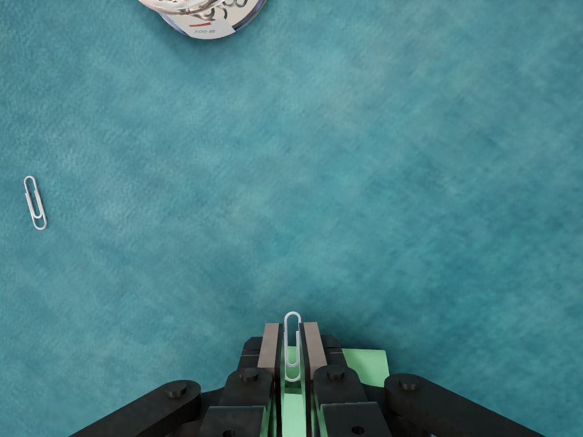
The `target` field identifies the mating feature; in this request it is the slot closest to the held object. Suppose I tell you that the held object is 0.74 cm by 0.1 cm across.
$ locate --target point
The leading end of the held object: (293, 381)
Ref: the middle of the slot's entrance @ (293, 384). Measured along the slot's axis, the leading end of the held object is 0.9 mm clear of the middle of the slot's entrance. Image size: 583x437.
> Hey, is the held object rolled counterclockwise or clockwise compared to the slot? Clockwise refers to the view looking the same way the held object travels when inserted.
counterclockwise

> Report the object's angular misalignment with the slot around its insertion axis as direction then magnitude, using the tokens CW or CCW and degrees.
CCW 18

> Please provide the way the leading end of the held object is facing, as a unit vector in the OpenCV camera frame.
[0.03, 0.99, 0.11]

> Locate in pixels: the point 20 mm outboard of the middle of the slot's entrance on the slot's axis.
(292, 334)

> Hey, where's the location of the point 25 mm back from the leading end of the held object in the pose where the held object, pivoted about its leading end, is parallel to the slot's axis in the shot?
(291, 318)

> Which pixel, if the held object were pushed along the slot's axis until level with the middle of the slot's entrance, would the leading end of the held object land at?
(293, 383)

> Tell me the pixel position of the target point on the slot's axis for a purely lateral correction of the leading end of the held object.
(293, 381)

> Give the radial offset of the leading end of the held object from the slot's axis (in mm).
0.3 mm
